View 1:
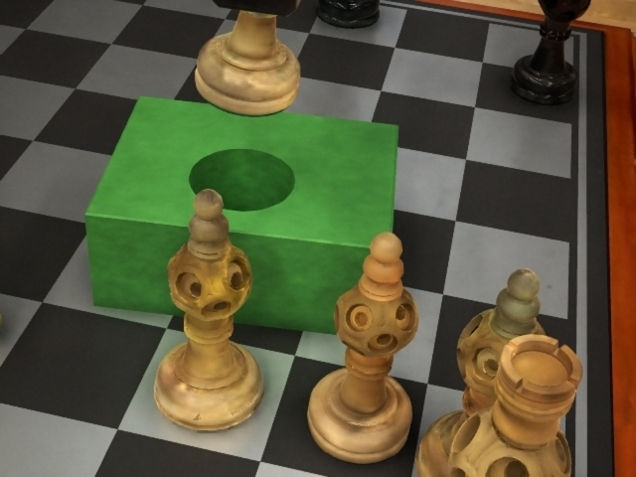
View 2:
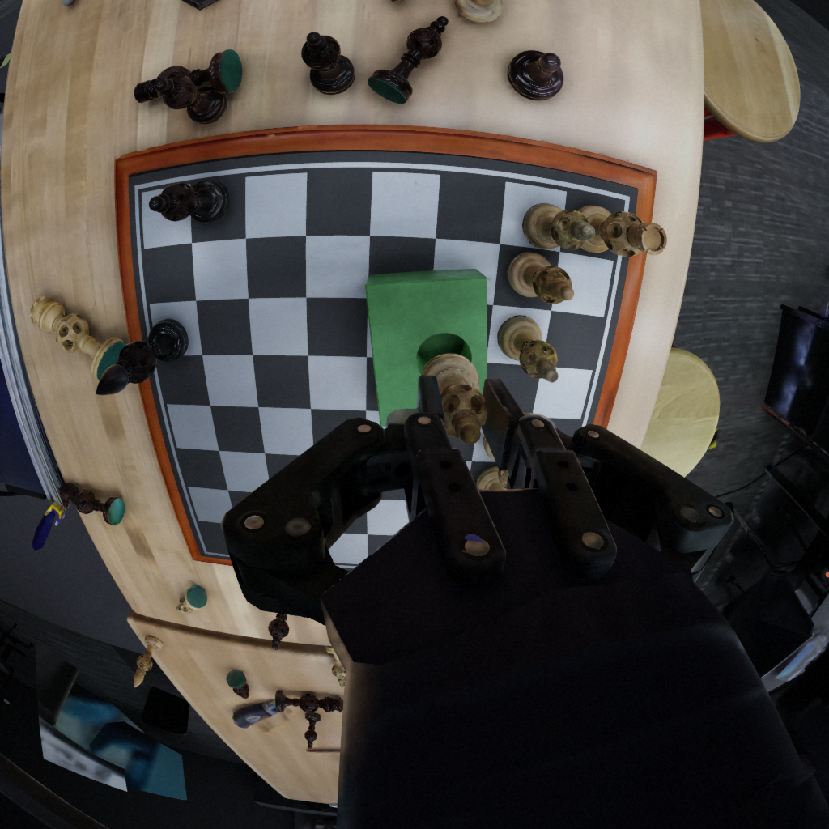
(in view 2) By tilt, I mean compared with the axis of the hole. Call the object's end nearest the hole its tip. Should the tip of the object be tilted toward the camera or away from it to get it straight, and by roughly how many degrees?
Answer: Toward the camera, 6.0°
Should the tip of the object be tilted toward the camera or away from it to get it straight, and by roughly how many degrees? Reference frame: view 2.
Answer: Toward the camera, 6.0°
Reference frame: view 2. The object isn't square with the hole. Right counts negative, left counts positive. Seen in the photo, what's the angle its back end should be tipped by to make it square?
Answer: 2.1°
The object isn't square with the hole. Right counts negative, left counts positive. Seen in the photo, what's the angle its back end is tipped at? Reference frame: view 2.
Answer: -2.1°
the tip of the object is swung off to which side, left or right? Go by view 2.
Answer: left
